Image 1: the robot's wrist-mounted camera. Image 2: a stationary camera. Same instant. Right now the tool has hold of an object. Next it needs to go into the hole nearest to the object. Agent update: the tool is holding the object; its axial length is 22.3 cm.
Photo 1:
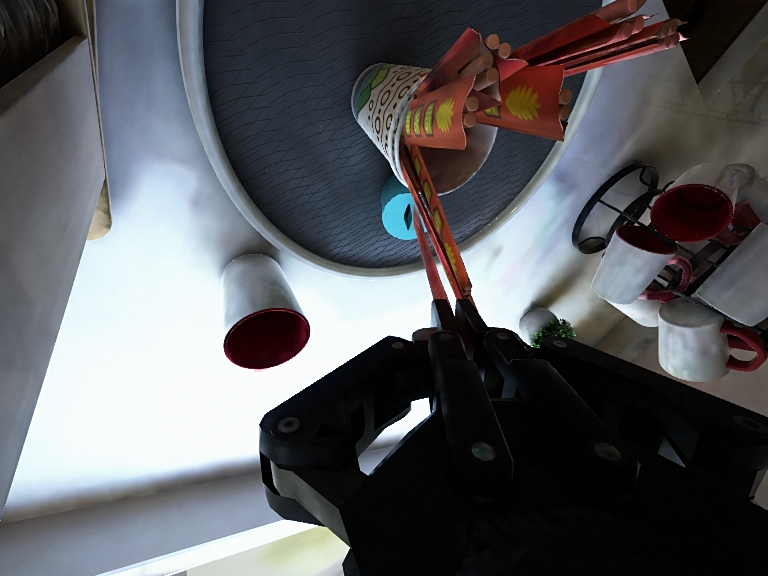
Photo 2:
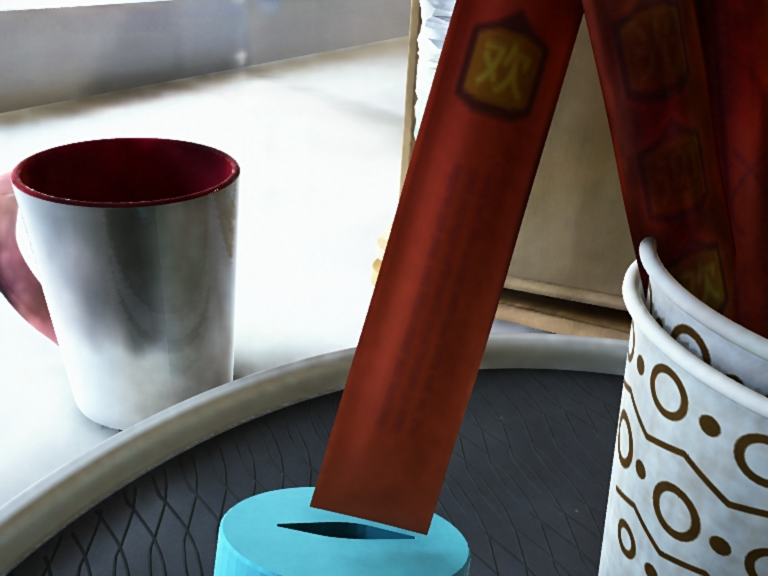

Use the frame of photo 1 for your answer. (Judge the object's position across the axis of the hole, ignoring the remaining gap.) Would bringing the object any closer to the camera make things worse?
Yes
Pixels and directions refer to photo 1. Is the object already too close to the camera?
Yes
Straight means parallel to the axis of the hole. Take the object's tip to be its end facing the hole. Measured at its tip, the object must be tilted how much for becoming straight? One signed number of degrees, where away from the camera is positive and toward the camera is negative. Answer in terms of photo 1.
-8.7°
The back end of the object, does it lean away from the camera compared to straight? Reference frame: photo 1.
No
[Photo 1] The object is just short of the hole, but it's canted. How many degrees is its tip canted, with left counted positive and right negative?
+2.2°
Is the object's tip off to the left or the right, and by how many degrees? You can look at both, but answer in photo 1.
The left, 2.2°
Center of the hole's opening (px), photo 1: (407, 217)
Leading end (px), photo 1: (413, 215)
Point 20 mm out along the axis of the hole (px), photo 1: (409, 226)
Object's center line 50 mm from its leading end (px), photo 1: (418, 231)
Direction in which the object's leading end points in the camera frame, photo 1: [-0.01, -0.48, 0.88]
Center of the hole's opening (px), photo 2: (346, 530)
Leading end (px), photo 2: (368, 520)
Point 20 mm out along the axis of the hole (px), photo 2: (358, 439)
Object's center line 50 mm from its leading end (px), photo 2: (436, 291)
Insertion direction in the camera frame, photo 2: [-0.13, 0.99, 0.04]
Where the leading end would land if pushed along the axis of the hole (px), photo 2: (366, 542)
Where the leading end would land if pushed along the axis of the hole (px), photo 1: (413, 213)
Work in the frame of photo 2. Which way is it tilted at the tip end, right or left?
left
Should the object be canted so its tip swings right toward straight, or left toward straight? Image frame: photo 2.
Right
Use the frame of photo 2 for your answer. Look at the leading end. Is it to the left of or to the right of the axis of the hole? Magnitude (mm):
Right, 4.4 mm
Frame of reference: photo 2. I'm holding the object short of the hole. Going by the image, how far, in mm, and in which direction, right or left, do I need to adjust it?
4.4 mm, left
